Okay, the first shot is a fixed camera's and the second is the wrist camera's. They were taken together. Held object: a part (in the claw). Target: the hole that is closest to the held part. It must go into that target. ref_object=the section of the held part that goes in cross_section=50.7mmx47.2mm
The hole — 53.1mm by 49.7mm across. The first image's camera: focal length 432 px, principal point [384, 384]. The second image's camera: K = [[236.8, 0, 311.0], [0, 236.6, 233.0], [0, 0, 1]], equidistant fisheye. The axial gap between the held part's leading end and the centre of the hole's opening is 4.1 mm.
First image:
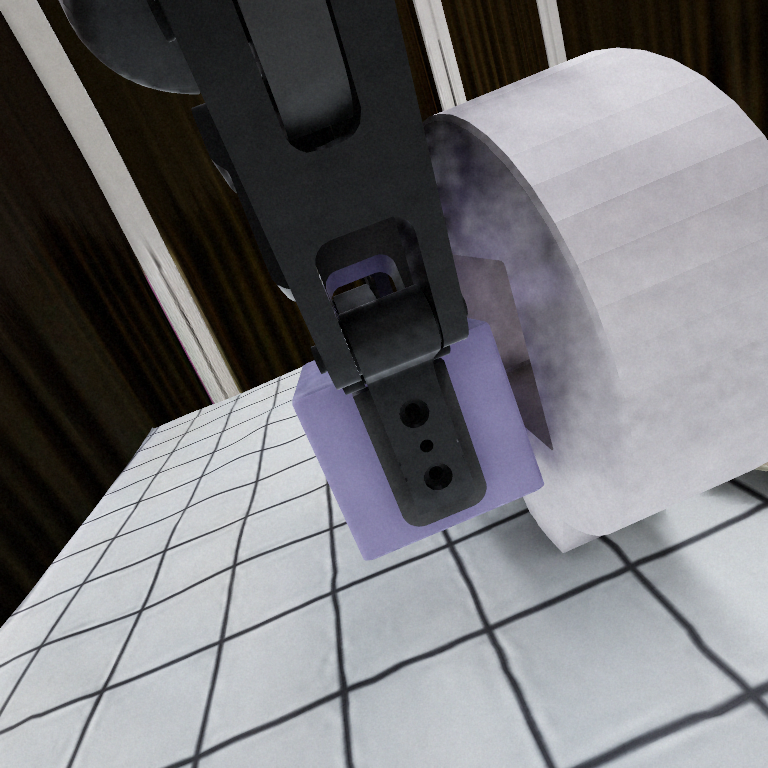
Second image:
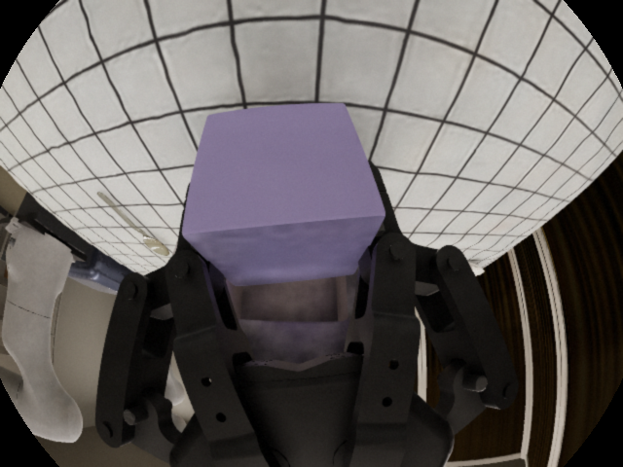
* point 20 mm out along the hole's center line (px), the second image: [281, 246]
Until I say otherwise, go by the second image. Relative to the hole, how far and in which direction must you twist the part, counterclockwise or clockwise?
Twist it 6.8° clockwise.
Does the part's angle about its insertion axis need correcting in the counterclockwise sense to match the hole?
No.
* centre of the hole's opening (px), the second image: [285, 264]
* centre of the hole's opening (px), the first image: [486, 339]
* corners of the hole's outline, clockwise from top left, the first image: [433, 251], [504, 261], [554, 452], [476, 384]
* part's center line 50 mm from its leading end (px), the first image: [331, 452]
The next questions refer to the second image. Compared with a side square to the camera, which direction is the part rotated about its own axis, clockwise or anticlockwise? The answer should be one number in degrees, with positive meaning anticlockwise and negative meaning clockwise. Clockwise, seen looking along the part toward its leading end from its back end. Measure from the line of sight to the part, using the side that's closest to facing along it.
-1.0
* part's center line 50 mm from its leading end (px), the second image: [281, 148]
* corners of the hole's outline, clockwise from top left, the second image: [235, 216], [341, 217], [348, 321], [222, 317]
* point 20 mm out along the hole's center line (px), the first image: [422, 366]
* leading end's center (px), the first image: [484, 386]
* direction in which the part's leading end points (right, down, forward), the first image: [0.92, -0.39, 0.03]
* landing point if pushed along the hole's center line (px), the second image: [289, 236]
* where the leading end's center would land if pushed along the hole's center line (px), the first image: [497, 380]
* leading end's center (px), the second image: [289, 232]
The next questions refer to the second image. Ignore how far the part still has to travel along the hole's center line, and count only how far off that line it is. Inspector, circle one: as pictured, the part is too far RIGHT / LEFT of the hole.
Right
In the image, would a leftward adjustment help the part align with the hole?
Yes
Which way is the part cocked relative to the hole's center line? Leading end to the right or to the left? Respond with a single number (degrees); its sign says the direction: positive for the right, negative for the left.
-0.1
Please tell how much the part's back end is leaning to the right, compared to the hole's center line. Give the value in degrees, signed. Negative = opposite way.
+0.1
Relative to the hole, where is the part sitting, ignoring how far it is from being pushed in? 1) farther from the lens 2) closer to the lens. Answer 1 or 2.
1
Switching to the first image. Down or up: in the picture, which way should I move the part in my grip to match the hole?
up
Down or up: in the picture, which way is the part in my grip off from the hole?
down
